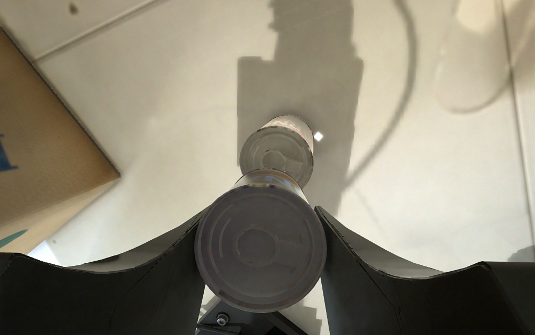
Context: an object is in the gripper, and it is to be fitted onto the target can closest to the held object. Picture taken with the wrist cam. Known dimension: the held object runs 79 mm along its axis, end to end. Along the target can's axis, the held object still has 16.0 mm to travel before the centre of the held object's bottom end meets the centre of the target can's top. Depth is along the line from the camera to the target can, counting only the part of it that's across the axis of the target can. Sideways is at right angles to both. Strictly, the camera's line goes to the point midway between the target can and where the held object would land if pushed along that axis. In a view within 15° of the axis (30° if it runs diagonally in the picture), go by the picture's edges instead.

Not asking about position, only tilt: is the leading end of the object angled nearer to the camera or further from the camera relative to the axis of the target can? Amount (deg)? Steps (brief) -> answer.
If it were straight, the object would be seen about 26° from end-on
It's seen about 13° from end-on
Its back end leans 26 - 13 = 13° nearer to the camera, so its leading end points further from the camera
So: Further, 13°

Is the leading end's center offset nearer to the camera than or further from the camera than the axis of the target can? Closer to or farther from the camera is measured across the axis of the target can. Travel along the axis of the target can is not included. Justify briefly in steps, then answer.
Leading end at (266, 206), target can at (275, 163)
Gap along the axis ≈ 16.0 mm
Pushed straight on, it lands at (270, 197)
Its miss has a component of 33.1 px further from the camera
Scale that way ≈ 1.29 px/mm
Offset = 33.1 / 1.29 = 25.7 mm
So: Further

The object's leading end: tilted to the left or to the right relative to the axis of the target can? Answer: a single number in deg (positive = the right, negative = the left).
-2

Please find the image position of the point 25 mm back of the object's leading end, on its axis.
(265, 215)

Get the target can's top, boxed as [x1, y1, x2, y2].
[239, 125, 313, 198]

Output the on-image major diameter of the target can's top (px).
75 px

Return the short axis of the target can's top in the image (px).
71 px

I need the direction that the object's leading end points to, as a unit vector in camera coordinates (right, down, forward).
[0.03, -0.08, 1.00]
